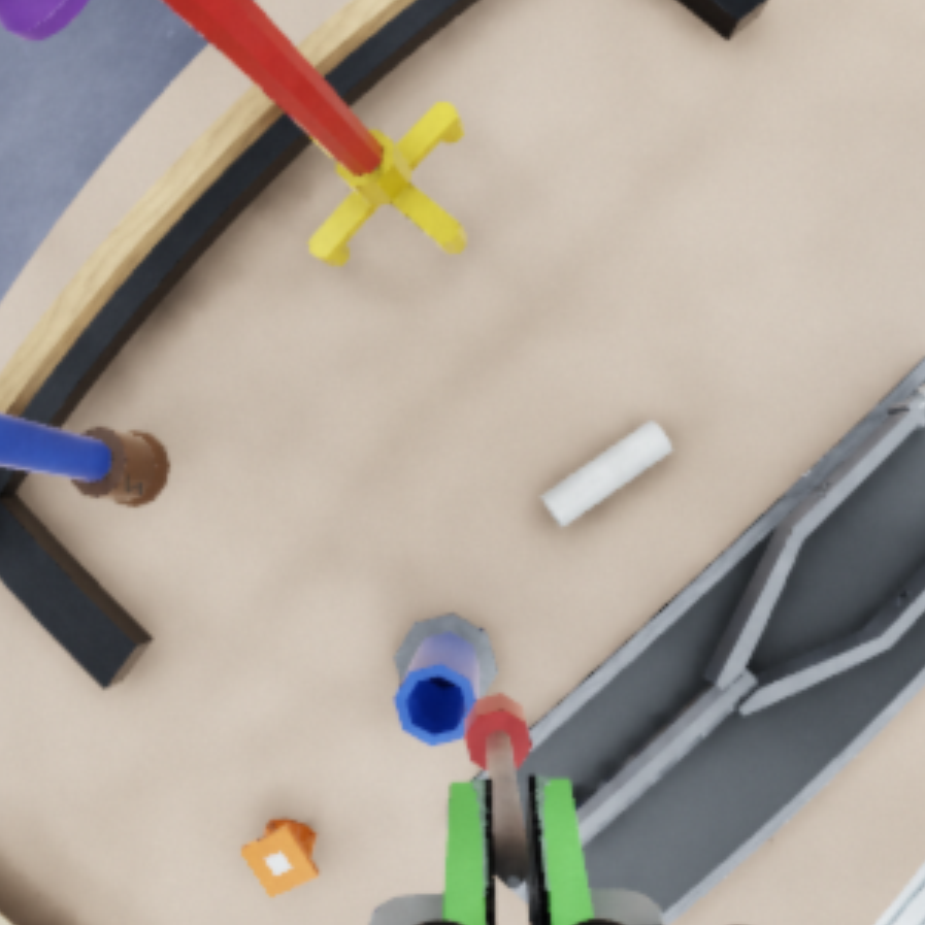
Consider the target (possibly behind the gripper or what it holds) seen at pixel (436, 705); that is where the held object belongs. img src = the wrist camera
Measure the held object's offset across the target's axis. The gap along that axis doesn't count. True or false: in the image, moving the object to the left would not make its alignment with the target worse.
True
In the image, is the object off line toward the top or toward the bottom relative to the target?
Toward the top
